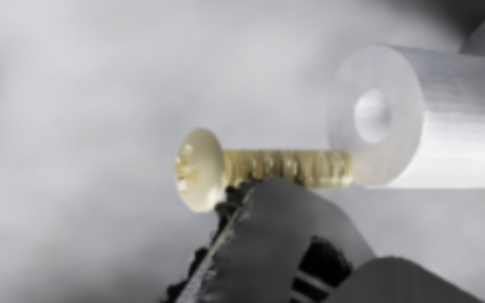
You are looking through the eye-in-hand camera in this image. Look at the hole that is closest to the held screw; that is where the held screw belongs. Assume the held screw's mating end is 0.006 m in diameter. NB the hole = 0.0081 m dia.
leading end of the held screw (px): (342, 168)
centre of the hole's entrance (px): (372, 116)
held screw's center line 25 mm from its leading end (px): (201, 170)
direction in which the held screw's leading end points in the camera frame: [0.75, -0.04, 0.66]
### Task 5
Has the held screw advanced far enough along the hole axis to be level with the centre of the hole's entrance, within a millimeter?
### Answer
yes
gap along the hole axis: 0.4 mm
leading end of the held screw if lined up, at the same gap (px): (370, 116)
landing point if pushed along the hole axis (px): (344, 168)
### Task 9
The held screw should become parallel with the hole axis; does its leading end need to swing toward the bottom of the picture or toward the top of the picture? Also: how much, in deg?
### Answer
down, 1°
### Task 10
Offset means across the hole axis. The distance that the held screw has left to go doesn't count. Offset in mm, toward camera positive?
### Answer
-6.1 mm
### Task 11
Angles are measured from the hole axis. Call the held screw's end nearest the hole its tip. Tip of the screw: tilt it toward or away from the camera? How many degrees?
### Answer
Away, 6°
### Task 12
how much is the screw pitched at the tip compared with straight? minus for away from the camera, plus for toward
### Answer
+6°
